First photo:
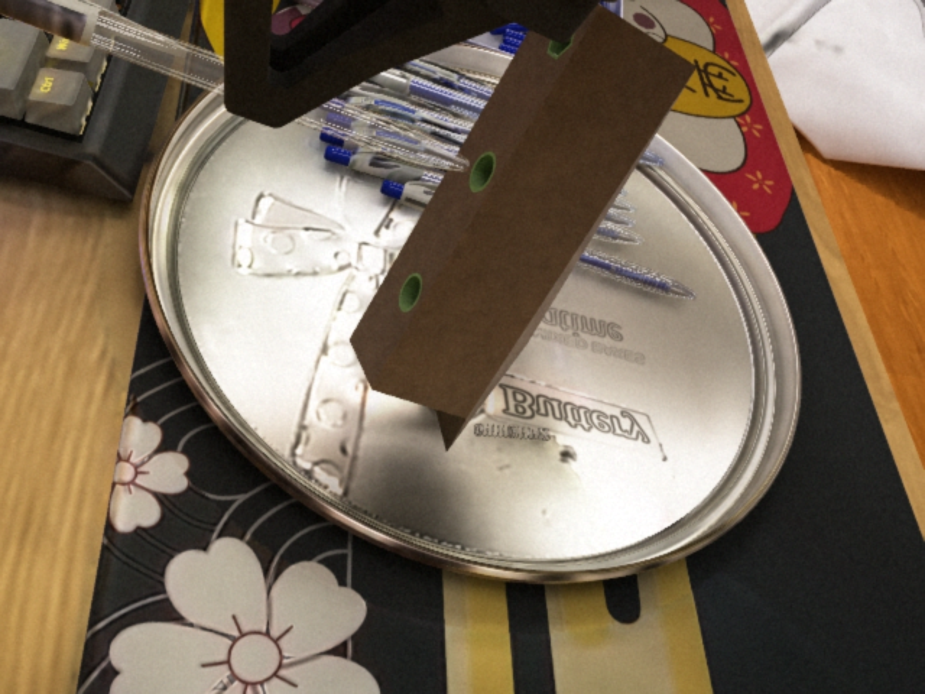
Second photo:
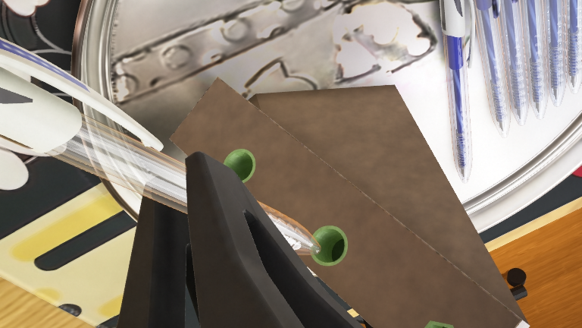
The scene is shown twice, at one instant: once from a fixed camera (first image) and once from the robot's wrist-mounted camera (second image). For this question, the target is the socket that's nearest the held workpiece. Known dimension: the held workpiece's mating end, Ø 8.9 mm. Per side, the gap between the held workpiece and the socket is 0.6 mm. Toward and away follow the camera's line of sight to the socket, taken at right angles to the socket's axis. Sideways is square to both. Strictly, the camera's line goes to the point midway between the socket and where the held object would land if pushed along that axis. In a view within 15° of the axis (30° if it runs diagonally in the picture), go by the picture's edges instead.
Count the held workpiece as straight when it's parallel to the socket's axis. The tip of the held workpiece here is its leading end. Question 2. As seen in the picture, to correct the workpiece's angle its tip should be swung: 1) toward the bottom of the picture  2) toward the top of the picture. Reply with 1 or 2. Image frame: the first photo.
1
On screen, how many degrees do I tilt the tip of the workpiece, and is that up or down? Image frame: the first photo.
4°, down
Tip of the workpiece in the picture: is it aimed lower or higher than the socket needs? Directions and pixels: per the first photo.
higher
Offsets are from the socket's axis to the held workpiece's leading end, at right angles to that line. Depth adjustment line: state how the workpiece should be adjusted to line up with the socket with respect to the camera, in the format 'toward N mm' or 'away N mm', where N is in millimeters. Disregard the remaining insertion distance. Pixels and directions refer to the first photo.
away 2.4 mm
